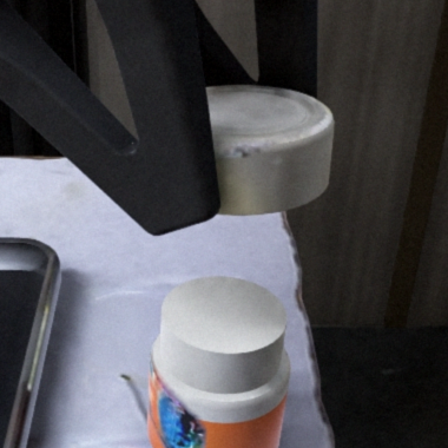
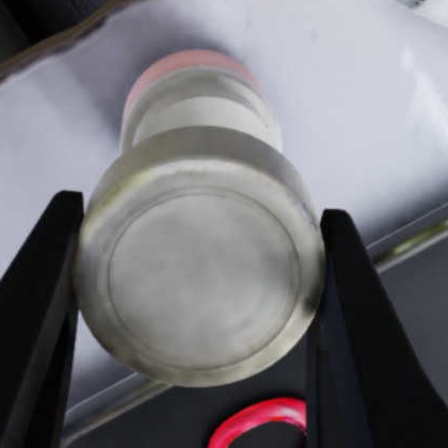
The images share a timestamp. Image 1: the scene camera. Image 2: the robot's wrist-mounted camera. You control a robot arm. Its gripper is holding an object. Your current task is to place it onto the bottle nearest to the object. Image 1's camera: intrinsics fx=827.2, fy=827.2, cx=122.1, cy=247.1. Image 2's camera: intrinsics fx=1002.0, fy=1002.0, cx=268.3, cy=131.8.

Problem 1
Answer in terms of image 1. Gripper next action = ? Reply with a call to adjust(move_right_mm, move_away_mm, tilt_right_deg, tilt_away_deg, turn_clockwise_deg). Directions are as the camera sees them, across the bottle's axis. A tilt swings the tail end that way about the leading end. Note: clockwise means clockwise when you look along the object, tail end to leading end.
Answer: adjust(-0.9, -1.7, 3, -5, 0)
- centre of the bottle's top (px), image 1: (223, 312)
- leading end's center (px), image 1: (236, 178)
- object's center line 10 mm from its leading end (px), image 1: (236, 124)
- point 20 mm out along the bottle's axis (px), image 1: (228, 225)
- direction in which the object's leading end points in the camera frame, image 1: [0.06, 0.88, 0.46]
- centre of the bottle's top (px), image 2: (205, 170)
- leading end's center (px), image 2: (201, 237)
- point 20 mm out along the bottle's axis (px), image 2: (212, 214)
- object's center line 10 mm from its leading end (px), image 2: (199, 273)
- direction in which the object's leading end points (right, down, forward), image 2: [-0.04, -0.35, 0.94]
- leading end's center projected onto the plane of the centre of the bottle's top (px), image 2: (194, 170)
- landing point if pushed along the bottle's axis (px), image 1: (228, 307)
